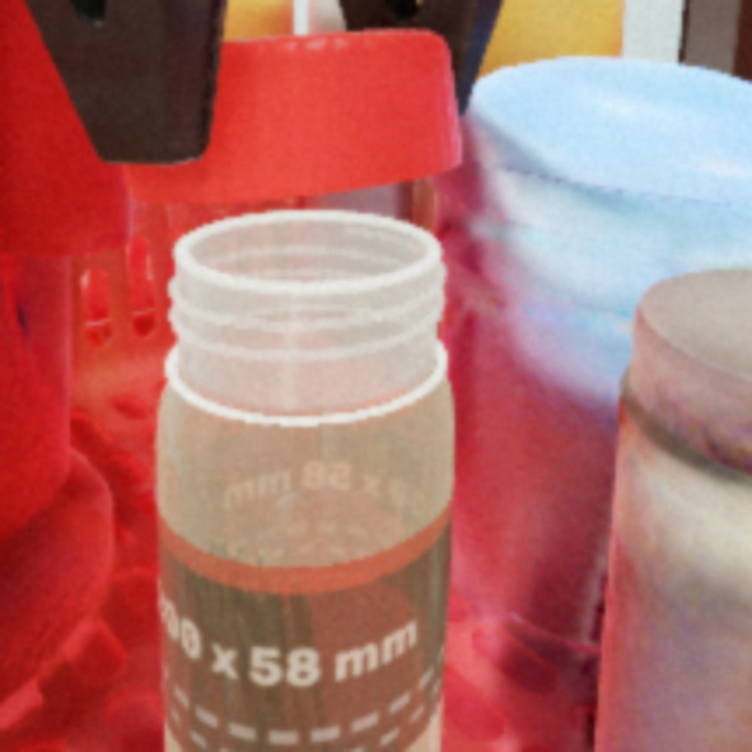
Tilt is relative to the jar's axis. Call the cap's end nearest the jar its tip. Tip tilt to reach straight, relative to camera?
6° away from the camera.
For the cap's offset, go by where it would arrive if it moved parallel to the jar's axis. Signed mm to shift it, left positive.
-1.5 mm
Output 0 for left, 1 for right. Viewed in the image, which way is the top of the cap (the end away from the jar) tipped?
0
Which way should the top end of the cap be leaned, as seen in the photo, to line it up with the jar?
Right
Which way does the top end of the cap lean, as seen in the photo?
Left
